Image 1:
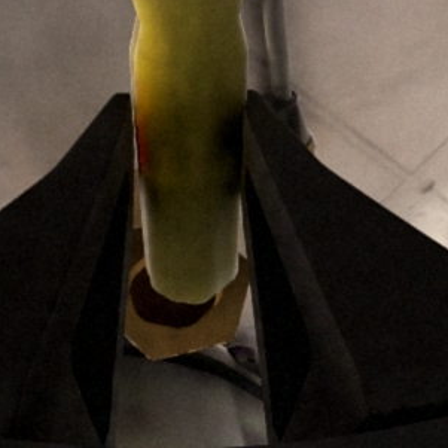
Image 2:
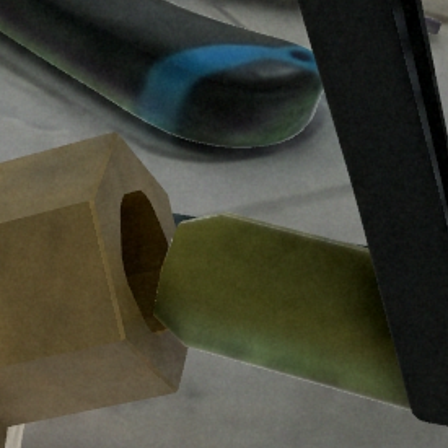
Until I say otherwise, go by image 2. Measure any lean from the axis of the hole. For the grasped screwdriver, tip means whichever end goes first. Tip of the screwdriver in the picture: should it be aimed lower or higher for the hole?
lower
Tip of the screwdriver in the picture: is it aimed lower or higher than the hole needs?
higher
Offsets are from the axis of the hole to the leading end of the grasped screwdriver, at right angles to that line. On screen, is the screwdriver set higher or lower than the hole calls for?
lower
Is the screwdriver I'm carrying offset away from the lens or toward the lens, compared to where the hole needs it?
It's offset toward the lens.
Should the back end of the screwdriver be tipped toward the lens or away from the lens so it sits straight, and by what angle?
Toward the lens, 12.2°
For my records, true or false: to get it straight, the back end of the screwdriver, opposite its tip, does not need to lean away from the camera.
True
